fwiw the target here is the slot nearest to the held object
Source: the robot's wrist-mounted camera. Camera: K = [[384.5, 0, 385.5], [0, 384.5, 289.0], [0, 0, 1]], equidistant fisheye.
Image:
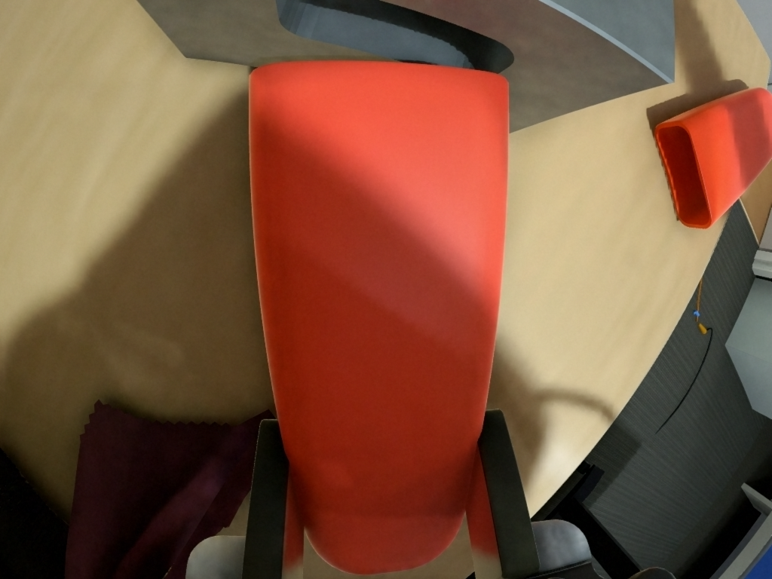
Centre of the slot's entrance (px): (392, 35)
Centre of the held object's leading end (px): (379, 78)
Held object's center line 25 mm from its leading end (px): (380, 219)
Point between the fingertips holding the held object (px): (382, 434)
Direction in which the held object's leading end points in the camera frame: [0.00, -0.96, -0.28]
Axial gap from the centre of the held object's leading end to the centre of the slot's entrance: 11 mm
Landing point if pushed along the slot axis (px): (394, 26)
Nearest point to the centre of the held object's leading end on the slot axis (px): (378, 85)
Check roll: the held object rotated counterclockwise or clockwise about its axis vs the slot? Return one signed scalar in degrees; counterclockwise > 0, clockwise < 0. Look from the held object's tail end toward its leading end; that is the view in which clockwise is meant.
0
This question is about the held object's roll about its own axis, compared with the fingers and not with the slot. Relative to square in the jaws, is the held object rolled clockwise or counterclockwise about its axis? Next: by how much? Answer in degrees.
6° clockwise
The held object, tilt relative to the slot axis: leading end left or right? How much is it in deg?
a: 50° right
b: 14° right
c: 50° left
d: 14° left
d
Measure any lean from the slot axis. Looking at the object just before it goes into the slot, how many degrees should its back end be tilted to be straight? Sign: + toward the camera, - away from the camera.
+6°
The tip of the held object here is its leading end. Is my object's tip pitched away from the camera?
No.
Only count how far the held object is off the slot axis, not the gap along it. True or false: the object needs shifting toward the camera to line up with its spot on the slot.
False
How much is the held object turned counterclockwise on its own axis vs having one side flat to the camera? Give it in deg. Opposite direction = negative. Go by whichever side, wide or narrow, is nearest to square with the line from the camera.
-9
